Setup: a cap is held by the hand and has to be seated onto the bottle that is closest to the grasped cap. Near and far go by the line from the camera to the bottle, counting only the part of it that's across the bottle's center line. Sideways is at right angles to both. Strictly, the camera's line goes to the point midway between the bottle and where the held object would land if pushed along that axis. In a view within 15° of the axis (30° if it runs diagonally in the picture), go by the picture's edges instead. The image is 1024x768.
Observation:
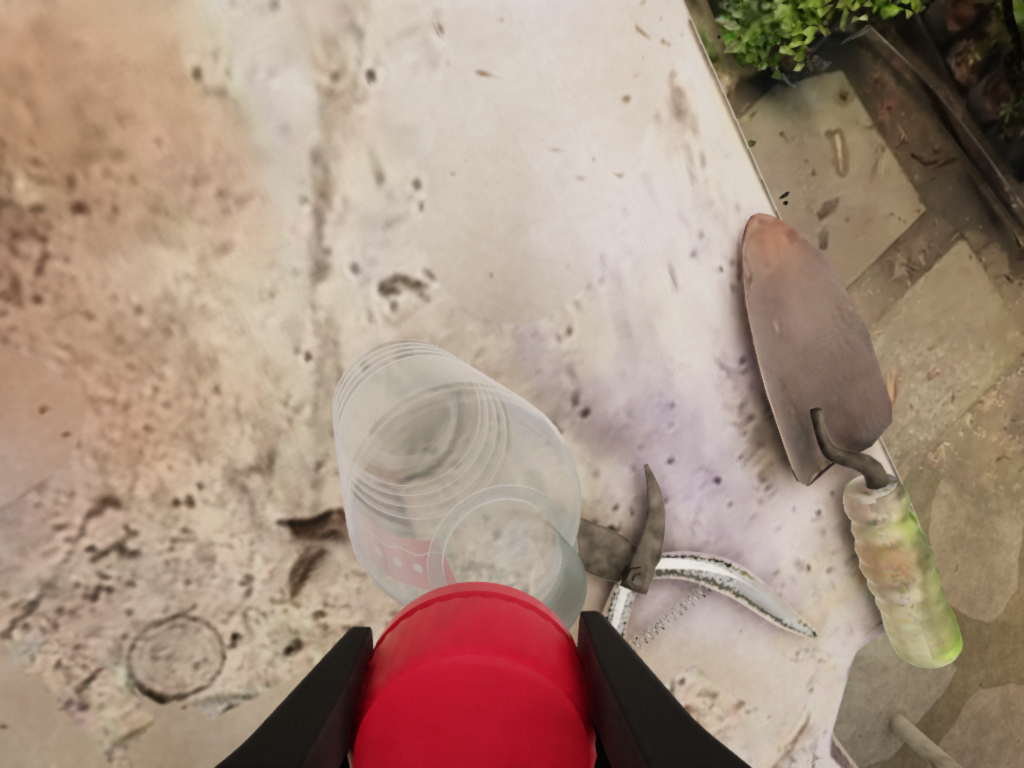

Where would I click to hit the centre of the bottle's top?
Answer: x=526, y=593
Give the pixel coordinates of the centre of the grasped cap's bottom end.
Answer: x=476, y=681
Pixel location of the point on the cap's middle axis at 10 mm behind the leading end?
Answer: x=474, y=724
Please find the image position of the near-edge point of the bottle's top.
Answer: x=498, y=539
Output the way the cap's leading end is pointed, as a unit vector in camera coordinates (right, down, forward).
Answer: [-0.02, -0.17, 0.98]
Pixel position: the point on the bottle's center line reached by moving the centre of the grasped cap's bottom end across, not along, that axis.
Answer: x=578, y=672
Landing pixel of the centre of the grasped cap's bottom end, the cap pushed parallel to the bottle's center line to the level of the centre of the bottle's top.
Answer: x=442, y=597
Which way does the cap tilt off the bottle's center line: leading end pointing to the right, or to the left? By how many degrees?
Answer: 13 deg right
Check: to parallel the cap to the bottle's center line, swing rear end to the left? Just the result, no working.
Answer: No
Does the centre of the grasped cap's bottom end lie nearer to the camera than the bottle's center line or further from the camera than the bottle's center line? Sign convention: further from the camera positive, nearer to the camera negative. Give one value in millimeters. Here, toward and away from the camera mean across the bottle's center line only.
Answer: -7.9
